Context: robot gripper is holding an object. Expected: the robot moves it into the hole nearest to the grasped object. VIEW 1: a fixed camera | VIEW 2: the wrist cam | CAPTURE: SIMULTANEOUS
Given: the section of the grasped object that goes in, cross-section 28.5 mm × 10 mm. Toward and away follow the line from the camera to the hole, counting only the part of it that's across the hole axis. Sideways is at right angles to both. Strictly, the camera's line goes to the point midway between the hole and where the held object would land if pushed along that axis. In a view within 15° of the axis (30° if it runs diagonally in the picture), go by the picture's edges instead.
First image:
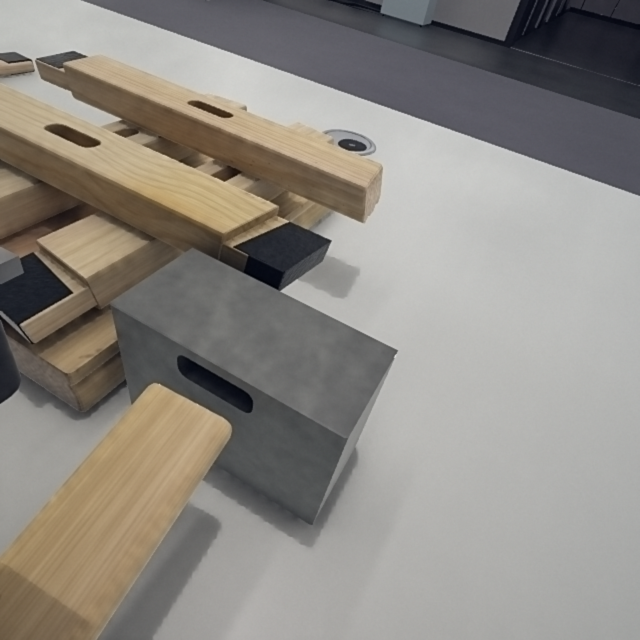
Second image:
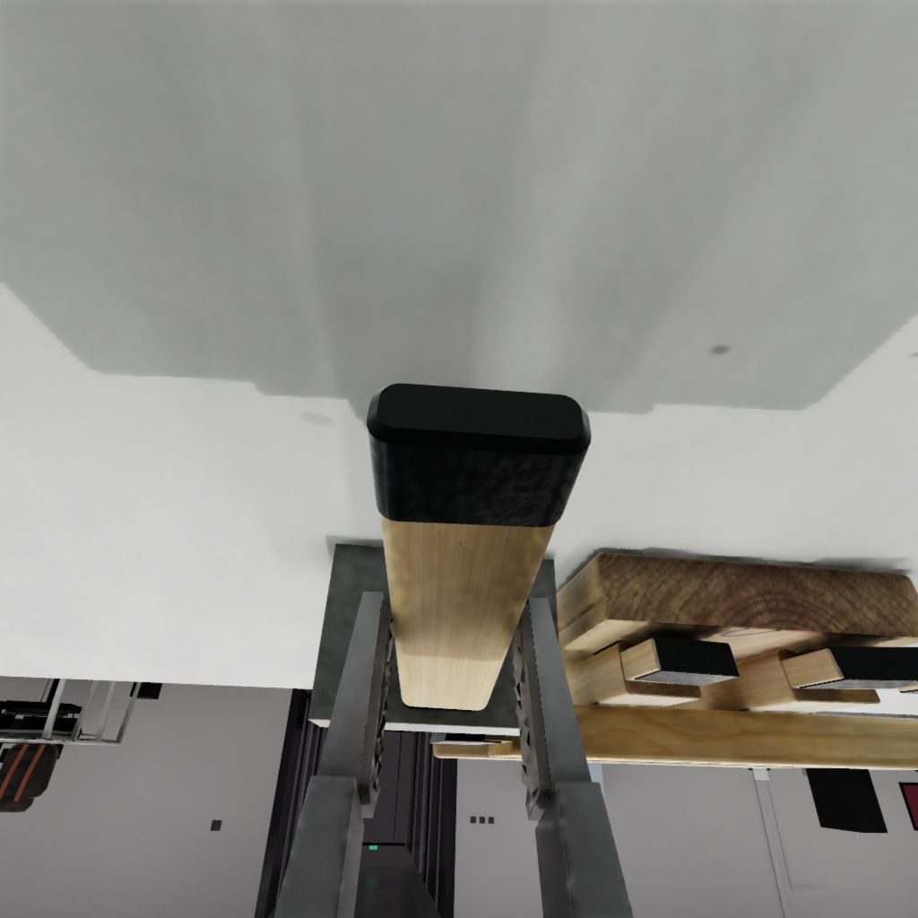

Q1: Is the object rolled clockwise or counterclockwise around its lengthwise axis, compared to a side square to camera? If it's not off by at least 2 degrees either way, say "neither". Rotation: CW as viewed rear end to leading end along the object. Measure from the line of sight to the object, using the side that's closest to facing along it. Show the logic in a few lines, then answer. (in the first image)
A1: Across its leading end, its midline runs from (153,385) to (233,428)
Square to the camera, that would run from (153,378) to (231,433)
So it's rolled about 21° counterclockwise
So: counterclockwise
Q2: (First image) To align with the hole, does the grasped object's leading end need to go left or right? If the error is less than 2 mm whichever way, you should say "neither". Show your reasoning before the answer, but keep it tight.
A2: Leading end at (192,406), hole at (214,384)
Gap along the axis ≈ 11.0 mm
Pushed straight in, it lands at (216,382)
Its miss has a component of 0.4 px right
Scale that way ≈ 3.17 px/mm
Offset = 0.4 / 3.17 = 0.1 mm
So: neither
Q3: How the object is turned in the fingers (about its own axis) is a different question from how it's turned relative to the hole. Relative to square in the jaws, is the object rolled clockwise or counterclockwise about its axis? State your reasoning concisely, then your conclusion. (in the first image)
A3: Across its leading end, its midline runs from (153,385) to (233,428)
Square in the fingers, that would run from (154,386) to (233,427)
So it's rolled about 2° clockwise
So: clockwise
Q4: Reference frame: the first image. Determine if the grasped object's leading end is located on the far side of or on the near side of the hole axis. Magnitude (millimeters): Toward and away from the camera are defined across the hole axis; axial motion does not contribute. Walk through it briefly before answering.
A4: Leading end at (192,406), hole at (214,384)
Gap along the axis ≈ 11.0 mm
Pushed straight in, it lands at (216,382)
Its miss has a component of 2.6 px to the near side
Scale that way ≈ 1.57 px/mm
Offset = 2.6 / 1.57 = 1.7 mm
So: near side, 1.7 mm
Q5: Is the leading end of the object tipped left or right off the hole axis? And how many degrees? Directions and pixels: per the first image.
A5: left, 7 degrees
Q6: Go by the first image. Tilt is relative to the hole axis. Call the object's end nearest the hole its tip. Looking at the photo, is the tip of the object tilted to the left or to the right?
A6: To the left.
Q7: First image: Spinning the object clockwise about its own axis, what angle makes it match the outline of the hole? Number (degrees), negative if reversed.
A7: -1
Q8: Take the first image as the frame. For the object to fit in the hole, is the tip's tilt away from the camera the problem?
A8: No
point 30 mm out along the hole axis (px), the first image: (143,456)
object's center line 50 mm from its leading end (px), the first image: (60,580)
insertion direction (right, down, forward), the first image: [0.47, -0.55, 0.69]
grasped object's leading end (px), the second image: (444,693)
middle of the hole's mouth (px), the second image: (444,692)
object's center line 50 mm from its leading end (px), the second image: (451,641)
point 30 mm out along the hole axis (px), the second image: (453,681)
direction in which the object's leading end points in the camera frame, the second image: [-0.05, 0.61, 0.79]
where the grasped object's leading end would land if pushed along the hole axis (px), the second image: (441,697)
